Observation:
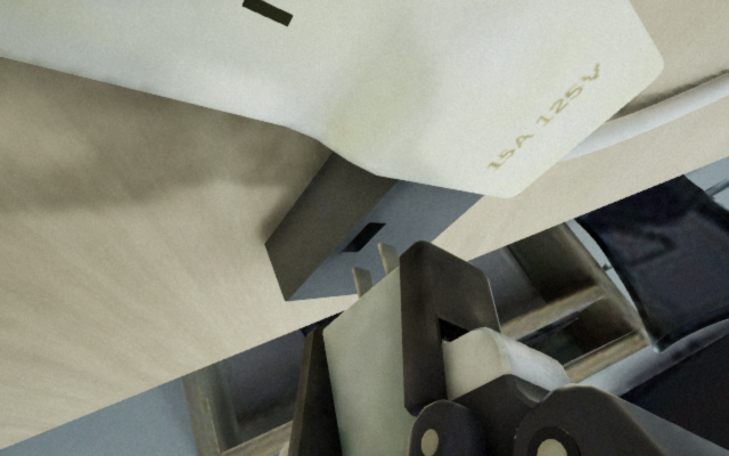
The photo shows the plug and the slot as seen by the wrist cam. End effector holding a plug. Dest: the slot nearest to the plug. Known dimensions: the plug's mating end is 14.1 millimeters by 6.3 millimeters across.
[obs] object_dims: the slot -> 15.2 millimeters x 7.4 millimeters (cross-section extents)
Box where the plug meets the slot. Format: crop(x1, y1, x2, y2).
crop(270, 170, 520, 420)
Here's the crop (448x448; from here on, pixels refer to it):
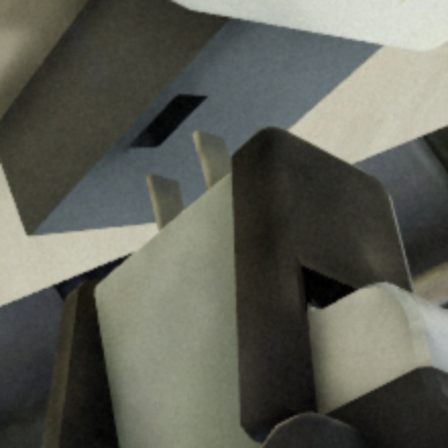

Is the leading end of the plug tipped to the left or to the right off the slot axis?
Right

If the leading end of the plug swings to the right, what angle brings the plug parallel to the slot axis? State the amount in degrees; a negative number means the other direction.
-10

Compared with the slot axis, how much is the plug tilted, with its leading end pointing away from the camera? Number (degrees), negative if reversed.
11

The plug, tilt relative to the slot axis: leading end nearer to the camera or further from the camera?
Further

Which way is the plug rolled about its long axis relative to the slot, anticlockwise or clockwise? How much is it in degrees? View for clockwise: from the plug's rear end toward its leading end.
1 degree clockwise

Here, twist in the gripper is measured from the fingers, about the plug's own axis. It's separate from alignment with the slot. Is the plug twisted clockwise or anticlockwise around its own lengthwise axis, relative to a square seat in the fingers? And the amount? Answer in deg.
1 degree clockwise

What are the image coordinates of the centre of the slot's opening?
(167, 122)

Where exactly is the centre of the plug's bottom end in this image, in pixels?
(184, 157)

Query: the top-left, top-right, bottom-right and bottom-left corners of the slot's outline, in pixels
(177, 93), (208, 96), (157, 147), (126, 148)

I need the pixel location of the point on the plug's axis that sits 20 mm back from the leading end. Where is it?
(213, 267)

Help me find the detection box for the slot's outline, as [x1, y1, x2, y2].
[126, 93, 208, 148]

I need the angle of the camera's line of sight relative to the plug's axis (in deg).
56

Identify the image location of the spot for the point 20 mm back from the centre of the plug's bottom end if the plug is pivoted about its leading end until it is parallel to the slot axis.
(239, 267)

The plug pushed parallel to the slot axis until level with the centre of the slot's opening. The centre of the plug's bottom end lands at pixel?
(166, 120)
